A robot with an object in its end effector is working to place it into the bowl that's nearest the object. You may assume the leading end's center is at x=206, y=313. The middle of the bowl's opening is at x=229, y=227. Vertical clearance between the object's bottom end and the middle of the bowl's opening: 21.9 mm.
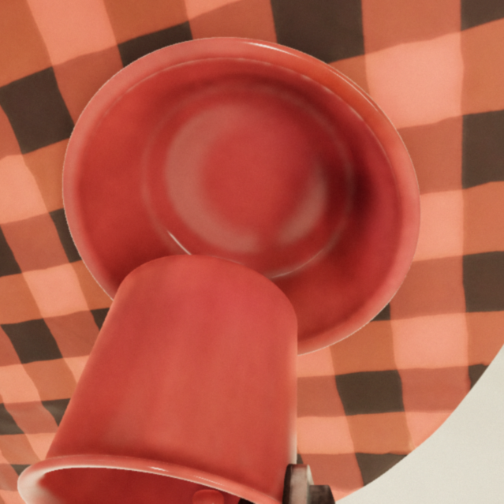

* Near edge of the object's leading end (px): x=229, y=257
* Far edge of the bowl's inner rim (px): x=189, y=342
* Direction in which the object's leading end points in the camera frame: [0.14, -0.64, 0.76]
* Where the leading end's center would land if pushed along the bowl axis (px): x=216, y=283

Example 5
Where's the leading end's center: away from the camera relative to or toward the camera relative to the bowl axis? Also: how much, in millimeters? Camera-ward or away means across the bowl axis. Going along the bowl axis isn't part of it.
Away, 32.5 mm

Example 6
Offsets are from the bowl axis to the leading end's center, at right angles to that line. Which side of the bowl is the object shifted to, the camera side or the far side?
The far side, 32.5 mm.

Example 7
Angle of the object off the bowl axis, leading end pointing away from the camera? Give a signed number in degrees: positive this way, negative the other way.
-12

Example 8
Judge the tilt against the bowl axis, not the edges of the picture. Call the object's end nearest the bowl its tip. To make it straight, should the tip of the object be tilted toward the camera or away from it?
The tip should be tilted 12° away from the camera.

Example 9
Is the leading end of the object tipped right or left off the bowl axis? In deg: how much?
Left, 6 degrees
